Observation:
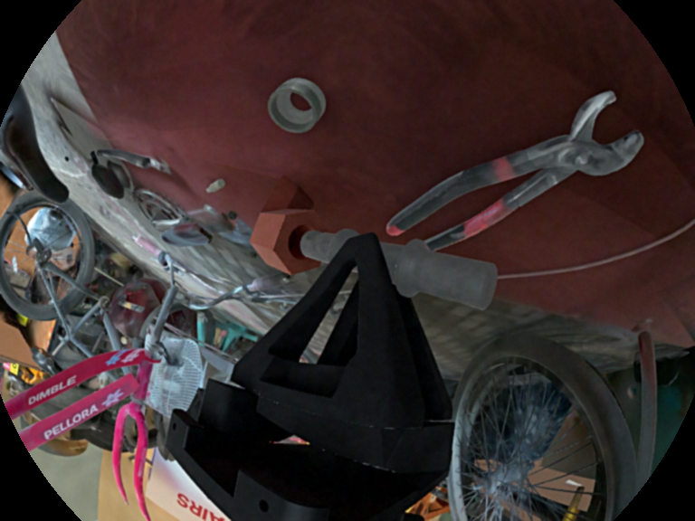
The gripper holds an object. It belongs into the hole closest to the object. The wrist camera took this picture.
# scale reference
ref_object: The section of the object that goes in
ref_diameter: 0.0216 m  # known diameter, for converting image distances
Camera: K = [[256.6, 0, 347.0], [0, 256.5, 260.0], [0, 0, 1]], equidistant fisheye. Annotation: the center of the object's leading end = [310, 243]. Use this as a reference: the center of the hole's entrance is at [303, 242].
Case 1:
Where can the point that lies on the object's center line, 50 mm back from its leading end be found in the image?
[373, 258]

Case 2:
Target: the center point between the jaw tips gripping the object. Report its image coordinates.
[372, 247]

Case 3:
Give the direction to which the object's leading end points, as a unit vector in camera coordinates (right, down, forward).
[-0.68, -0.18, 0.71]

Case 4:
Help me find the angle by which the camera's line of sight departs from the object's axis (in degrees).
36 degrees

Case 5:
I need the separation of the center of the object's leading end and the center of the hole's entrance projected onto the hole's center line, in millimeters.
22.2 mm

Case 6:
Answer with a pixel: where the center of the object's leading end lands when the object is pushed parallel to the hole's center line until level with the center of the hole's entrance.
[292, 239]

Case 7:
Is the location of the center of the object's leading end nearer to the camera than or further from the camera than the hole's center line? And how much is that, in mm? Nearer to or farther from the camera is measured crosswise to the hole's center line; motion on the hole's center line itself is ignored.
nearer, 9.5 mm
